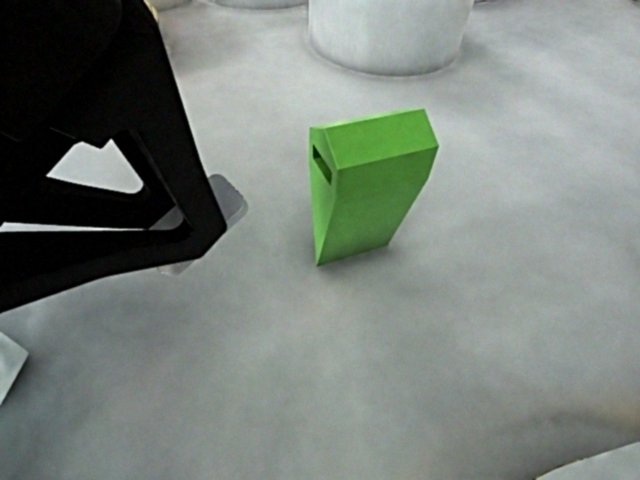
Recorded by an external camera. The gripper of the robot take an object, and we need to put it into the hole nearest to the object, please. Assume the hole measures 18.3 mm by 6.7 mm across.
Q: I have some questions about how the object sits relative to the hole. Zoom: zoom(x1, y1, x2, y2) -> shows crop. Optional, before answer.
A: zoom(170, 60, 370, 260)
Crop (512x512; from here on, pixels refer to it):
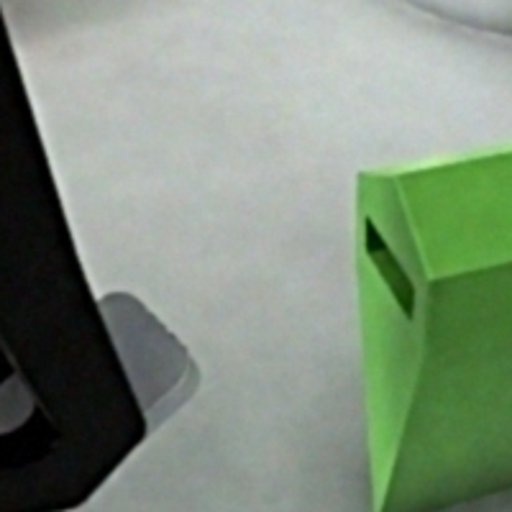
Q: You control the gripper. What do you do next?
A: Tilt the object's rear end 28° up in the image and 3° closer to the camera, pivoting on its leading end. Roll it 16° counterclockwise, as seen from its rear end. Move the object 1.4 mm up in the image and 1.8 mm farther from the camera. Then guide it straight in.
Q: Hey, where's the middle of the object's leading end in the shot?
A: [167, 328]
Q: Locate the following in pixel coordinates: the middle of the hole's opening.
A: [388, 267]
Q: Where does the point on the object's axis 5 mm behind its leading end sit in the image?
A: [138, 354]
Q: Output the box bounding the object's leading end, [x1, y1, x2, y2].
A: [125, 284, 207, 371]
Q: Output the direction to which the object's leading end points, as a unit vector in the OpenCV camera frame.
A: [0.72, -0.68, 0.11]
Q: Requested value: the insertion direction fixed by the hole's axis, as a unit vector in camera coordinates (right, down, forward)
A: [0.93, -0.26, 0.27]
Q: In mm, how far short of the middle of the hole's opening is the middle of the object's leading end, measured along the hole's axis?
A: 33.0 mm
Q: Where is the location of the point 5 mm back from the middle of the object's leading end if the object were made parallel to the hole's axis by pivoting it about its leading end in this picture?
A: [129, 337]
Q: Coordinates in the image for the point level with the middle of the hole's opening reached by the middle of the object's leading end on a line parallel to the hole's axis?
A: [394, 276]
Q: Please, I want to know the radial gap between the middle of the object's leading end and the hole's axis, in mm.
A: 2.3 mm
